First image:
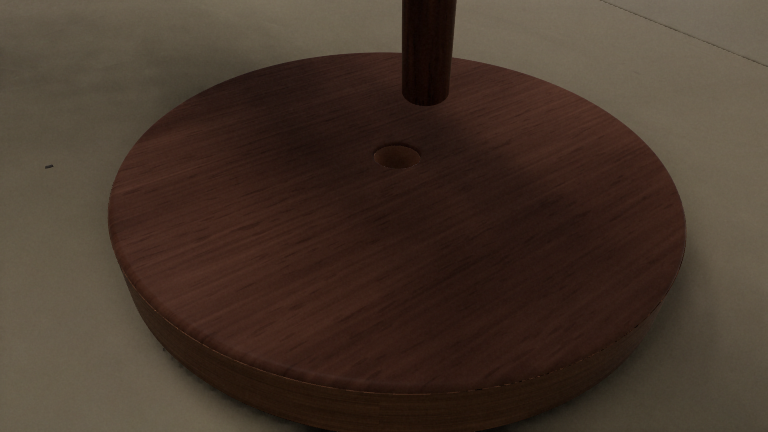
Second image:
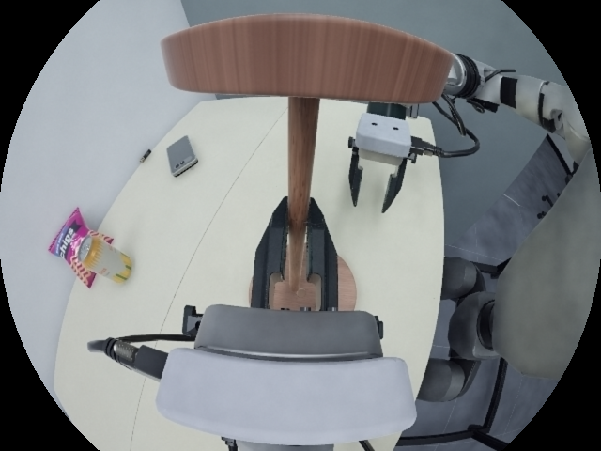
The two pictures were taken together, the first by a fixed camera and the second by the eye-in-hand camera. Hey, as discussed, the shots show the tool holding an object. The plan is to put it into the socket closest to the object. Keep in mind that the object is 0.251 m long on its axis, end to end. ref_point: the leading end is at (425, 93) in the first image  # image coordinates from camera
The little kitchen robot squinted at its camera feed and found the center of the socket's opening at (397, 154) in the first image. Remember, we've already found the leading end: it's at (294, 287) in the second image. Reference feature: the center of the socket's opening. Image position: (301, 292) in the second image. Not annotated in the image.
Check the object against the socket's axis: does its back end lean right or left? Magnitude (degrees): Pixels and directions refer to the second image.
9° right
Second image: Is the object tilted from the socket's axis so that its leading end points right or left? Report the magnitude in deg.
9° left
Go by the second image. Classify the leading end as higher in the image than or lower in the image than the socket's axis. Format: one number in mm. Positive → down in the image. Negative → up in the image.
-3
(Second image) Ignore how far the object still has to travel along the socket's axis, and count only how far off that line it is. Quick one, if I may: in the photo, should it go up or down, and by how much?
Down, 3 mm
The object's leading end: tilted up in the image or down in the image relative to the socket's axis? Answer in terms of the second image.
down
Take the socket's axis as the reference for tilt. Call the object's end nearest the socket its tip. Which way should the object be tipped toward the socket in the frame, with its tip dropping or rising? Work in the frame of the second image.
rising
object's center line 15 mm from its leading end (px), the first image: (427, 39)
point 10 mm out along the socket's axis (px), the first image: (398, 121)
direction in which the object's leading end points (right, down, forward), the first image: [0.02, 0.67, 0.75]
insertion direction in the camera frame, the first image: [-0.02, 0.78, 0.62]
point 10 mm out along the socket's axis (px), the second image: (300, 291)
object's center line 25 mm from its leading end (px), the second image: (294, 281)
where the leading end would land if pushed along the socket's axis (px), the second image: (296, 290)
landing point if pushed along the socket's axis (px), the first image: (420, 150)
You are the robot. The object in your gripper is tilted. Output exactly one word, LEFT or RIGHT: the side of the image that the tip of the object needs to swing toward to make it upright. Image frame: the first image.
LEFT
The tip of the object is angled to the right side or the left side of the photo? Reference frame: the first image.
It is angled to the right side.
